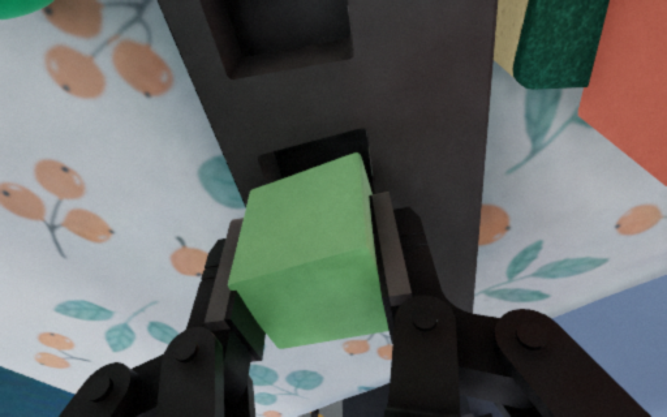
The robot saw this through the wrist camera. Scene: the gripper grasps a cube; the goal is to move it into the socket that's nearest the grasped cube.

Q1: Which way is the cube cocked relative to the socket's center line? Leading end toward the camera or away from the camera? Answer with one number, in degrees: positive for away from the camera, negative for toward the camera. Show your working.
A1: Leading end at [319, 209]
30 mm back along its center line: [318, 280]
If it were straight, that would be at [317, 277]
The difference has a component of 3.1 px away from the camera
At about 2.39 px/mm, that's 3.1 / 2.39 = 1.3 mm
Its back end leans asin(1.3 / 30) = 2° that way, so its leading end points toward the camera
So: -2

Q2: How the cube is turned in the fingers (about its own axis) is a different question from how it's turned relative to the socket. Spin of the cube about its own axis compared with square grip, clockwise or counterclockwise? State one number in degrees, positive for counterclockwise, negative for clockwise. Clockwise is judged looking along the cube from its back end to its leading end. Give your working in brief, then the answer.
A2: Across its leading end, its midline runs from [268, 222] to [373, 196]
Square in the fingers, that would run from [266, 219] to [374, 200]
So it's rolled about 5° counterclockwise
So: 5

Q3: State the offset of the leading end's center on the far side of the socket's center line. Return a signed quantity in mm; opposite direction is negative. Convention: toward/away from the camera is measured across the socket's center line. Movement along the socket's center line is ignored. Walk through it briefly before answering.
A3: Leading end at [319, 209], socket at [320, 184]
Gap along the axis ≈ 12.4 mm
Pushed straight in, it lands at [320, 188]
Its miss has a component of 4.0 px away from the camera
Scale that way ≈ 2.24 px/mm
Offset = 4.0 / 2.24 = 1.8 mm
So: 1.8

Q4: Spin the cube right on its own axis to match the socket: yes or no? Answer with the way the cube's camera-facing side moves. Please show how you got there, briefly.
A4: Across its leading end, its midline runs from [268, 222] to [373, 196]
Matched to the socket, that would run from [266, 218] to [374, 201]
So it's rolled about 6° left
So: Yes

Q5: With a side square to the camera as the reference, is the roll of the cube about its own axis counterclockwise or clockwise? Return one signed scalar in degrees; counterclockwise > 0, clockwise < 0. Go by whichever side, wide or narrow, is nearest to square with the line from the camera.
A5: 19
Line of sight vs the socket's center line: 35°
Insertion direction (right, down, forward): [-0.01, -0.62, 0.78]
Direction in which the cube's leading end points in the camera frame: [-0.02, -0.66, 0.75]
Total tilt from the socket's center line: 3°
